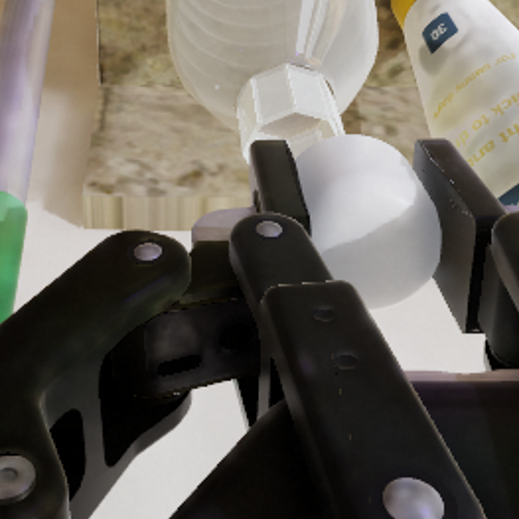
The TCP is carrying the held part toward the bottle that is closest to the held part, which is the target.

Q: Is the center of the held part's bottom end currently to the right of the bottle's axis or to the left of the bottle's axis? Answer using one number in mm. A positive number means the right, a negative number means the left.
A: 8.5

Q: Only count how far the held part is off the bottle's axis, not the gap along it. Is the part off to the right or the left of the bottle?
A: It's off to the right.

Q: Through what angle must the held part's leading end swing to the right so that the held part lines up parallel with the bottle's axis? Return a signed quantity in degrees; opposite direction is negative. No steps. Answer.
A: 3

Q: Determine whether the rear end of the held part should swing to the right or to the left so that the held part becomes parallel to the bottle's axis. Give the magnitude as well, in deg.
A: left, 3°

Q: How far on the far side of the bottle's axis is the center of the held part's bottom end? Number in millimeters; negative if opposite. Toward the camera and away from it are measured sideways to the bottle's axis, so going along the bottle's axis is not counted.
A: 3.1

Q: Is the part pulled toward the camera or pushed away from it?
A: pushed

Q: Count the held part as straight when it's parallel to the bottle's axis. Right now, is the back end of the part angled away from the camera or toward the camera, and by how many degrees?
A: Toward the camera, 15 degrees

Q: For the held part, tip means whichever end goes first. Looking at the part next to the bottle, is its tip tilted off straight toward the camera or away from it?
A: Its tip is tilted off away from the camera.

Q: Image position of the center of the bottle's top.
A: (295, 150)

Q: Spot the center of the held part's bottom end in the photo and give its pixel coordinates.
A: (348, 199)

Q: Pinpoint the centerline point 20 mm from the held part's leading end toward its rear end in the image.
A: (368, 245)

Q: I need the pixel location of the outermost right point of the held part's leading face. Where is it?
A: (417, 182)

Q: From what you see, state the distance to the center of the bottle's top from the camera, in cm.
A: 18.5 cm

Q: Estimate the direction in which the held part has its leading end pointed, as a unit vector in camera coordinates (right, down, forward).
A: [0.01, -0.26, 0.97]

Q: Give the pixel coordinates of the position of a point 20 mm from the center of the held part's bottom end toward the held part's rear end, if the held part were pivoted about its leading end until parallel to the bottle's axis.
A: (367, 270)

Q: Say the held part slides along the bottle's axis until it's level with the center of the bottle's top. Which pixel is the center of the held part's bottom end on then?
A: (335, 153)
